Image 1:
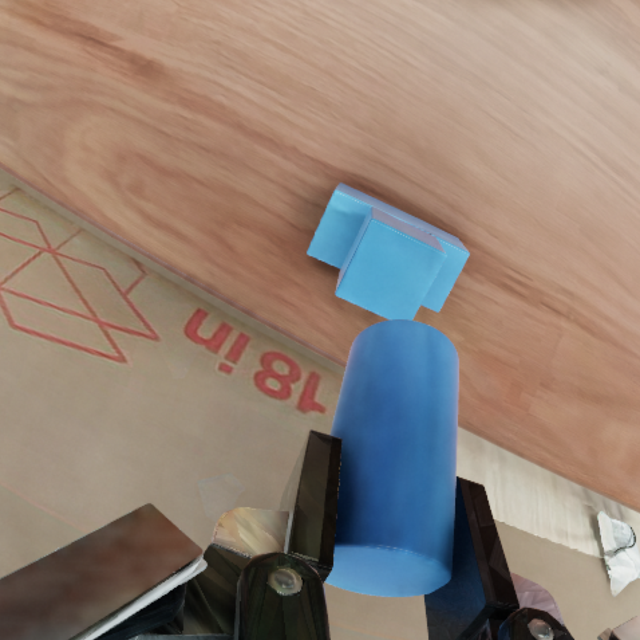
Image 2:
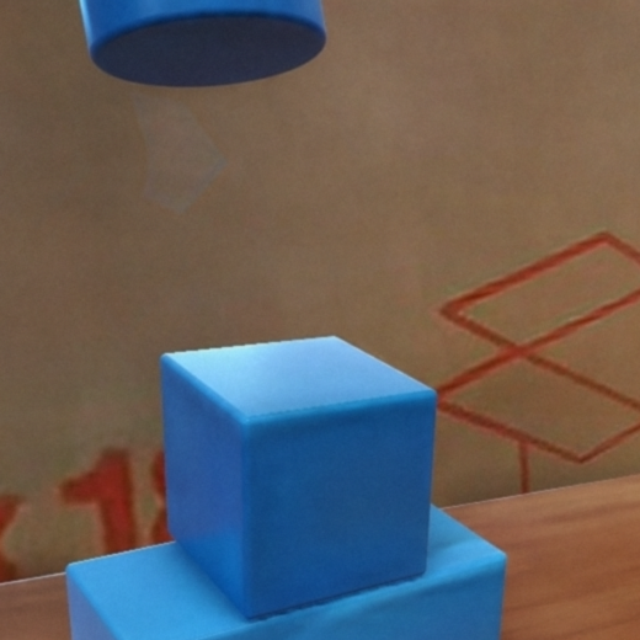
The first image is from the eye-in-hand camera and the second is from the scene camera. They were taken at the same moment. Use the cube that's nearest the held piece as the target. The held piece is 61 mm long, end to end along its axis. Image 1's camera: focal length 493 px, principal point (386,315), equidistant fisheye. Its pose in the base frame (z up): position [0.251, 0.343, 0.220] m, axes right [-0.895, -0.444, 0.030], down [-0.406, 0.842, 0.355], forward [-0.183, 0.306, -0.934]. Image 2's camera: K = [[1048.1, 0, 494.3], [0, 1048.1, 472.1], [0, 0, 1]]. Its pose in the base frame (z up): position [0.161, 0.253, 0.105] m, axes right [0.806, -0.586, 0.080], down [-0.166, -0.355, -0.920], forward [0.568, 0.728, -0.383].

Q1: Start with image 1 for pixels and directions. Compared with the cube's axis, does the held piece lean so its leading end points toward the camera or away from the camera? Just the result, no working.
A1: toward

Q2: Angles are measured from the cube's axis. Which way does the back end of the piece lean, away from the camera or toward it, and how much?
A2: Away from the camera, 18 degrees.

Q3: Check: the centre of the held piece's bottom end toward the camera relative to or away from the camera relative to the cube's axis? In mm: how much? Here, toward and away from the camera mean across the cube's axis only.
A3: away, 12.2 mm

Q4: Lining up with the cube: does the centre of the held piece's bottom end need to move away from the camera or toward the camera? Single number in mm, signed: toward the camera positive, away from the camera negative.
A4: 12.2

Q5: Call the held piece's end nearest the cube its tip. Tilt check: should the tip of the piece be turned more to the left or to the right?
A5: left

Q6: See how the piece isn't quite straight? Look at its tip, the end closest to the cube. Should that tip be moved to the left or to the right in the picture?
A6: Left
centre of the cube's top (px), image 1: (390,275)
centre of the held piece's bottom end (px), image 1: (404,359)
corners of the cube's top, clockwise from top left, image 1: (371,217), (449,255), (408,329), (333,295)
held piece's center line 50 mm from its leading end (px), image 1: (381,527)
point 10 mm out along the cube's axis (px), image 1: (391,284)
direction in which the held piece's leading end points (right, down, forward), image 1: [0.12, -0.64, 0.76]
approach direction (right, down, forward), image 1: [-0.03, -0.36, 0.93]
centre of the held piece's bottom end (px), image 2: (212,55)
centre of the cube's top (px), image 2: (296,371)
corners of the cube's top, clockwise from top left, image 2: (156,352), (337,334), (441,390), (242,419)
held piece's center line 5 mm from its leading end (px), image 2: (205,15)
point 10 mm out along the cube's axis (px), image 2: (296,301)
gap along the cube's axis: 40.6 mm
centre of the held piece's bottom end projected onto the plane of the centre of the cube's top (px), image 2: (218,357)
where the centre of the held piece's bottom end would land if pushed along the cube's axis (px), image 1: (397,308)
